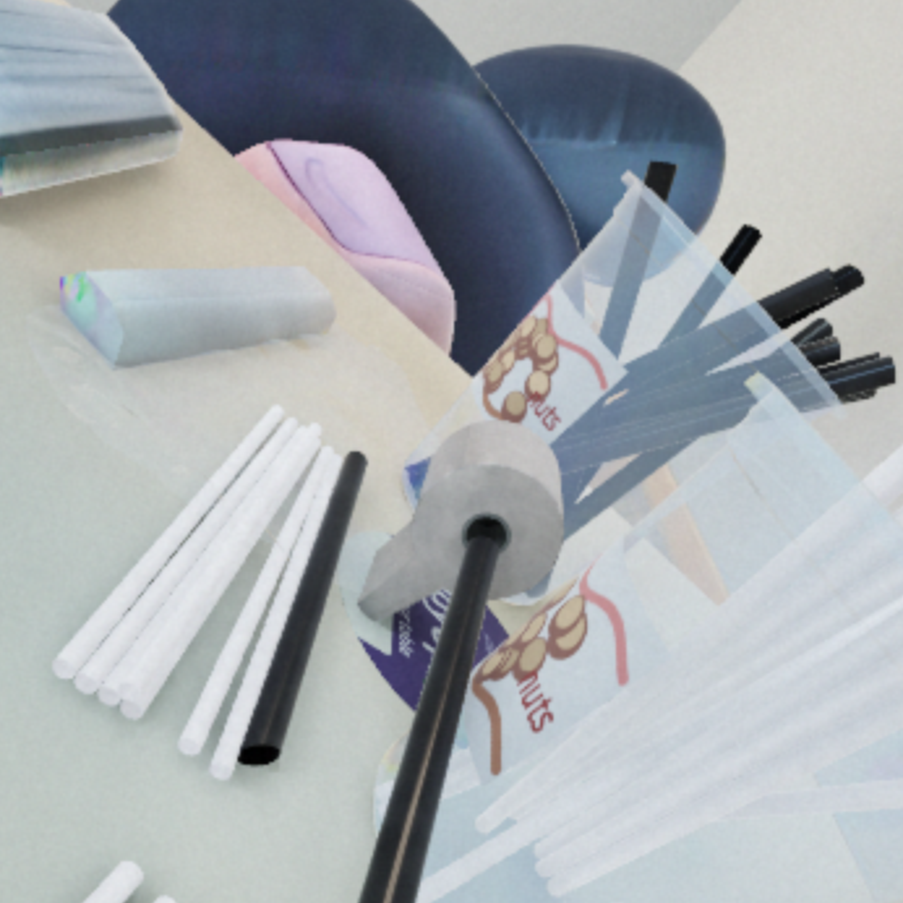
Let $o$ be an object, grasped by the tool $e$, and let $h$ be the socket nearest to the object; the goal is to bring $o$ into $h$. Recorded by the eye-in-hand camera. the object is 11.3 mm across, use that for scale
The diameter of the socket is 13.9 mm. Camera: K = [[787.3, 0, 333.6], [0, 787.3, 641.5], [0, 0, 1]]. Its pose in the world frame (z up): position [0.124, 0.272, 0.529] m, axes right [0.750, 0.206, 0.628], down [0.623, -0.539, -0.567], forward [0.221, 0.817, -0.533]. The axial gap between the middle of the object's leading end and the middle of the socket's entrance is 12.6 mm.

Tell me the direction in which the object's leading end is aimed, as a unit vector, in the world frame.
[0.01, 0.99, 0.11]
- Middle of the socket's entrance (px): [485, 535]

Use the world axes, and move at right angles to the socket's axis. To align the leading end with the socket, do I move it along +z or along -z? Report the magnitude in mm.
+z, 0.3 mm
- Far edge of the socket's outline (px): [483, 553]
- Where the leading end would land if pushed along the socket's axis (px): [484, 535]
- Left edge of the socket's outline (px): [465, 533]
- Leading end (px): [482, 551]
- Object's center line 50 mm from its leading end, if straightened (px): [473, 628]
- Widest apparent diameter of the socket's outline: 40 px
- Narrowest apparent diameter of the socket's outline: 36 px
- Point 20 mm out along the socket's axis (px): [483, 561]

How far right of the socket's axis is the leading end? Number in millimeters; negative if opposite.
-0.7

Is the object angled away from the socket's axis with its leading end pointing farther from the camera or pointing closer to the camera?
Closer

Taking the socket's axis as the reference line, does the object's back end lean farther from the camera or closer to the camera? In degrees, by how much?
Farther, 4°
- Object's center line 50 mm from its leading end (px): [458, 638]

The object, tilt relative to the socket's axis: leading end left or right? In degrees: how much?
Right, 4°

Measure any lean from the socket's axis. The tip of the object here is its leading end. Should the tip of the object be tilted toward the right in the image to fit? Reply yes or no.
no
